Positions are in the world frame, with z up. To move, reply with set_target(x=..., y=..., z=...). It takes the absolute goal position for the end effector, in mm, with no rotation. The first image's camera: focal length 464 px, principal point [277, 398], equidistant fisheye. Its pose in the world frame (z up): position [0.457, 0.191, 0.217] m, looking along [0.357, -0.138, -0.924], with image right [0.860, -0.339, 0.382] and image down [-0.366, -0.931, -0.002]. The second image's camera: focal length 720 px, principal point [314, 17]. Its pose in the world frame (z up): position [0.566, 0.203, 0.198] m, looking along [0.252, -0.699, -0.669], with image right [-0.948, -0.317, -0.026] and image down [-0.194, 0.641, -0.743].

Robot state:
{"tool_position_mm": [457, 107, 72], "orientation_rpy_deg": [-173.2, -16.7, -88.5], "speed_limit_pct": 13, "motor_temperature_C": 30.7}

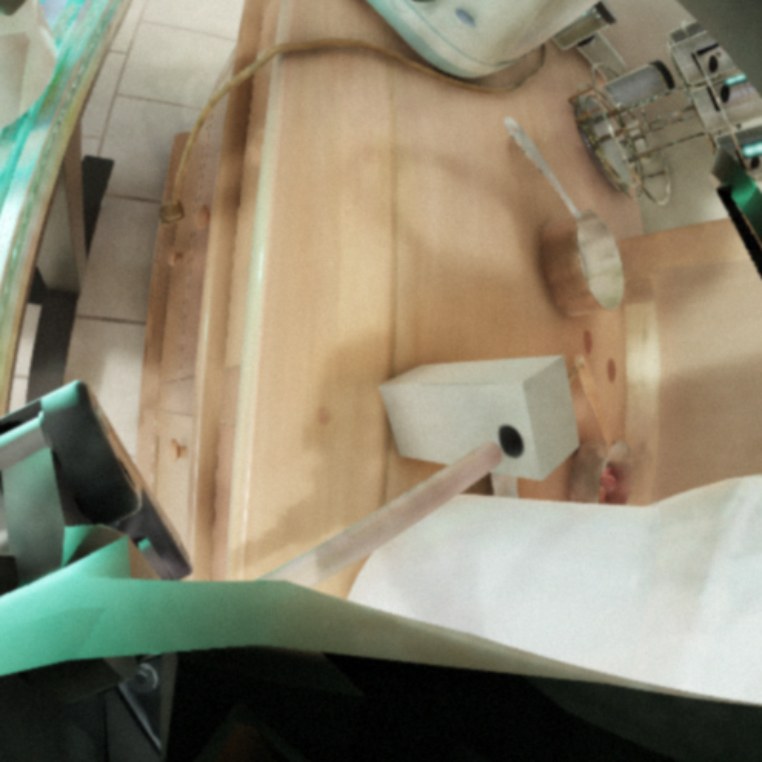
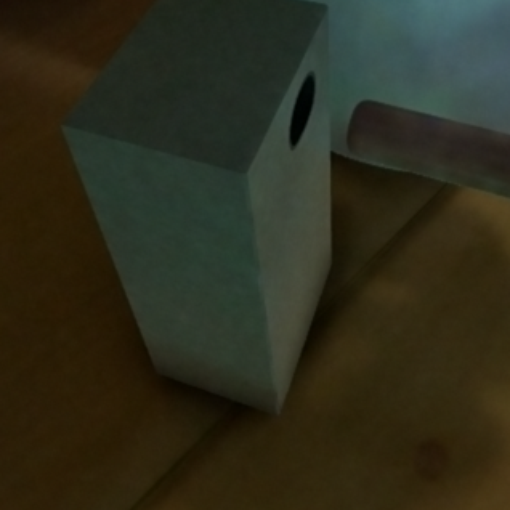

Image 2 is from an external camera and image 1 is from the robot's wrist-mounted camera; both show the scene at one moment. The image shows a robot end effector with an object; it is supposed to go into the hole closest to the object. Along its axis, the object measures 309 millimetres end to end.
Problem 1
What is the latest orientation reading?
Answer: [-173.2, -16.7, -88.5]

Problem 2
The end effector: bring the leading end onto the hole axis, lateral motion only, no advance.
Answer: set_target(x=457, y=106, z=72)
